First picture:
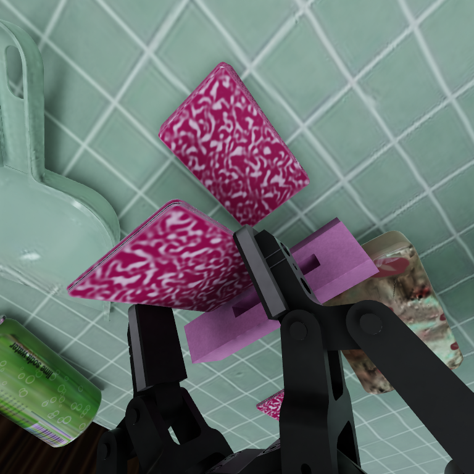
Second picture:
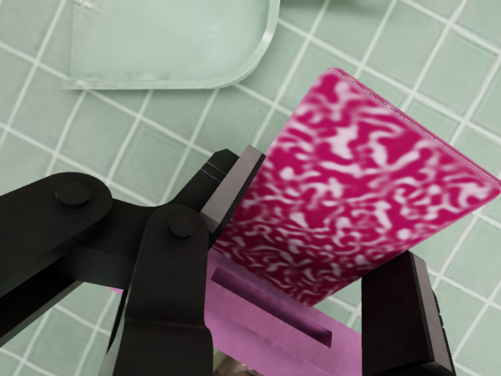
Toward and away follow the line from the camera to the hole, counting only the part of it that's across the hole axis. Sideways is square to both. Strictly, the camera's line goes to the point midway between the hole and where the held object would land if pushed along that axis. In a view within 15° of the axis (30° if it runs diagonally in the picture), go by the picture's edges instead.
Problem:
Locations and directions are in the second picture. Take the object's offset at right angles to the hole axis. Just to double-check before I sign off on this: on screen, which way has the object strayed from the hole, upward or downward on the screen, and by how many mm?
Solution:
Upward, 14.8 mm
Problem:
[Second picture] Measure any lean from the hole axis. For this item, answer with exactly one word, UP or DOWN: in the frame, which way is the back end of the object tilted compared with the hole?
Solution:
DOWN
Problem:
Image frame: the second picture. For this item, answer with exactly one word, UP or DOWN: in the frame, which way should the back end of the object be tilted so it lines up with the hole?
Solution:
UP
